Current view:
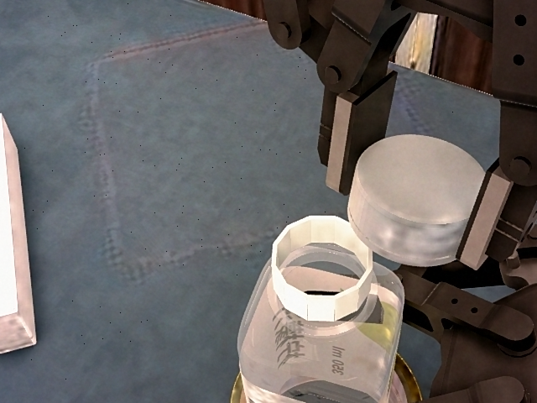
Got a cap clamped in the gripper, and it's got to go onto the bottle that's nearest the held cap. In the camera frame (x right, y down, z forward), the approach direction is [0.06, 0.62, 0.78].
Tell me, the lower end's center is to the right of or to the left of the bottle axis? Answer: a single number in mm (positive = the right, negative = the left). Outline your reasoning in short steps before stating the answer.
Lower end at (411, 217), bottle at (322, 255)
Gap along the axis ≈ 20.3 mm
Pushed straight on, it lands at (406, 254)
Its miss has a component of 83.8 px to the right
Scale that way ≈ 2.99 px/mm
Offset = 83.8 / 2.99 = 28.0 mm
=> +28.0
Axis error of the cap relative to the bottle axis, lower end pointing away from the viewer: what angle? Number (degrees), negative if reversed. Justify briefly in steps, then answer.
Lower end at (411, 217)
10 mm back along its center line: (418, 194)
If it were straight, that would be at (414, 197)
The difference has a component of 3.1 px away from the viewer
At about 2.55 px/mm, that's 3.1 / 2.55 = 1.2 mm
Its rear end leans asin(1.2 / 10) = 7° that way, so its lower end points toward the viewer
=> -7
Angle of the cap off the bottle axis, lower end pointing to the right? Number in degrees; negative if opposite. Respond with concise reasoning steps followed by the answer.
Lower end at (411, 217)
10 mm back along its center line: (418, 194)
If it were straight, that would be at (414, 197)
The difference has a component of 3.3 px to the right
At about 3.34 px/mm, that's 3.3 / 3.34 = 1.0 mm
Its rear end leans asin(1.0 / 10) = 6° that way, so its lower end points to the left
=> -6
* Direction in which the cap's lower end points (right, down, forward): [-0.05, 0.70, 0.71]
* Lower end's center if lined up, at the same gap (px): (321, 219)
